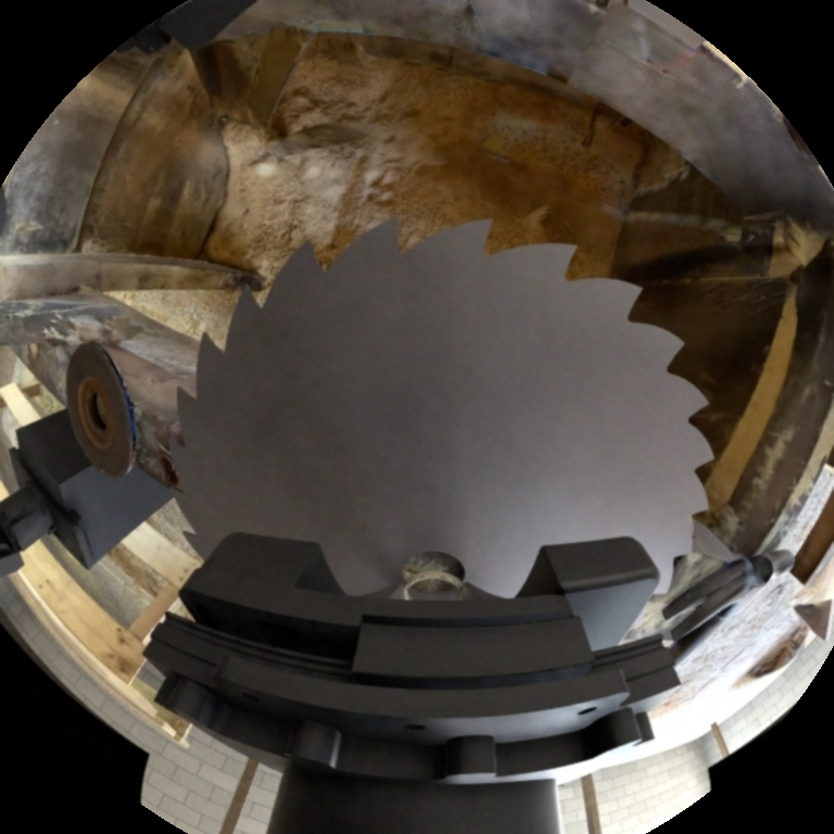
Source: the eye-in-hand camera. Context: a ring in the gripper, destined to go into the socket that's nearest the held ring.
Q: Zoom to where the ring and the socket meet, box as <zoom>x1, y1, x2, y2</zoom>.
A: <zoom>370, 520, 480, 630</zoom>
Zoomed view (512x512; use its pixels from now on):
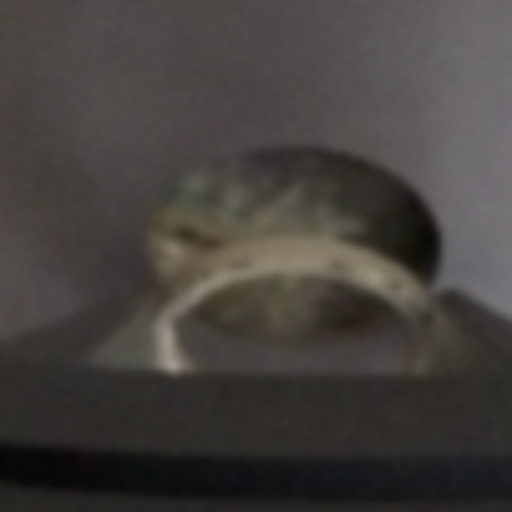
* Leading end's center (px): [293, 329]
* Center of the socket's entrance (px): [294, 253]
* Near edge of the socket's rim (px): [301, 145]
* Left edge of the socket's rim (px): [146, 243]
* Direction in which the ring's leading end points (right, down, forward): [0.06, -0.35, 0.94]
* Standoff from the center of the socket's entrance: 0.0025 m
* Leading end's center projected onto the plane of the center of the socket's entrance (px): [294, 312]
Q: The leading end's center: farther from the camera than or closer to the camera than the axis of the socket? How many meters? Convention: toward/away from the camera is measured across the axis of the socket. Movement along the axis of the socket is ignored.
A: Farther, 0.0093 m
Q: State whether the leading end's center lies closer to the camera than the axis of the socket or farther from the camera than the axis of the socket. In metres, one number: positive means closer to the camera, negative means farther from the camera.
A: -0.0093
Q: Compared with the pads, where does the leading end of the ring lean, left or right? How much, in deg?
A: Hard to tell from this view: probably between 16° left and 21° right. A closer look or another angle would help.
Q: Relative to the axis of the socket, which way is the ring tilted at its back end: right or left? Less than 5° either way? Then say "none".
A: none
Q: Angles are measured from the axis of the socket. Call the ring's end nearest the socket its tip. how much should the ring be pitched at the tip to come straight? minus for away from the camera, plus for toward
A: -3°
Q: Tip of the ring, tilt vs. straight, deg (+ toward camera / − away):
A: 3°
